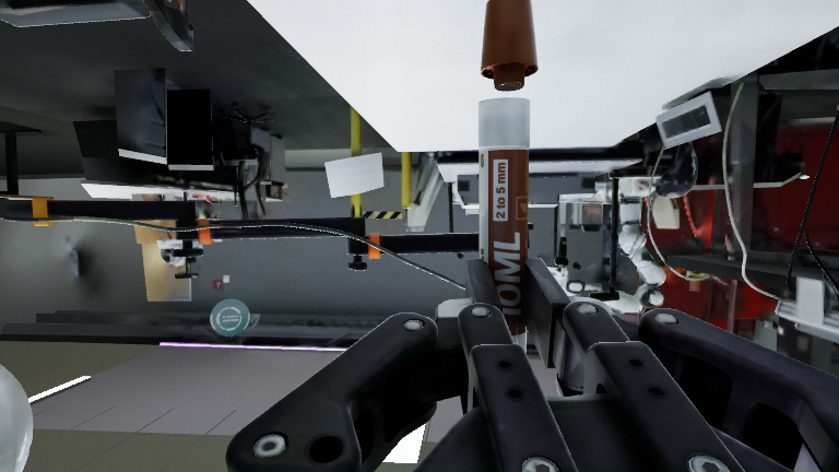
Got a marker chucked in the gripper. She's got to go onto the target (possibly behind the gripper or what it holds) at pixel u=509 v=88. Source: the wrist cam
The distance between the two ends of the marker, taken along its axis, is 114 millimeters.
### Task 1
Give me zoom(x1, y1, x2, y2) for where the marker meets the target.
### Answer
zoom(430, 50, 600, 220)
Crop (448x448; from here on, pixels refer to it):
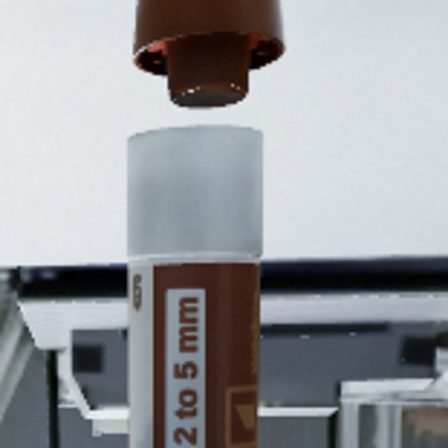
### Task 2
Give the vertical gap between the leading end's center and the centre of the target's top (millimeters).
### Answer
3.0 mm
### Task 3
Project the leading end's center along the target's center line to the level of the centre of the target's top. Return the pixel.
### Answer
(194, 112)
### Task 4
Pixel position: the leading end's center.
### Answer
(194, 135)
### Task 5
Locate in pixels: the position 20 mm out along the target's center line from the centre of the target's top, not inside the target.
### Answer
(209, 259)
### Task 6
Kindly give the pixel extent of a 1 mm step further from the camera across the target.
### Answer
2.2
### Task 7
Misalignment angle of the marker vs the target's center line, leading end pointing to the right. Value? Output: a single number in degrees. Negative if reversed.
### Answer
1
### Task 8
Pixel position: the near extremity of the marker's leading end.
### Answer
(193, 124)
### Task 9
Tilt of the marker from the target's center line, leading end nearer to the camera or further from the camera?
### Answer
nearer
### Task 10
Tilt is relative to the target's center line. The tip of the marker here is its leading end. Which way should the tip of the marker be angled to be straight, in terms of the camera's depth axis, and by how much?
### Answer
Away from the camera, 5°
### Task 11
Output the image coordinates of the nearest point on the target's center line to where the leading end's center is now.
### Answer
(208, 123)
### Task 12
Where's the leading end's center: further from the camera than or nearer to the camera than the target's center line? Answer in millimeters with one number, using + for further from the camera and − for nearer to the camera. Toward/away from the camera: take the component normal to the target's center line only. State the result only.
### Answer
5.7
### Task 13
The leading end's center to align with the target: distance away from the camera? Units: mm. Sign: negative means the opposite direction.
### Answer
-5.7
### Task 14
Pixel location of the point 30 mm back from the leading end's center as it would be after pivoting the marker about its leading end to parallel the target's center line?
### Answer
(196, 364)
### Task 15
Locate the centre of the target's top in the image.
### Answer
(208, 100)
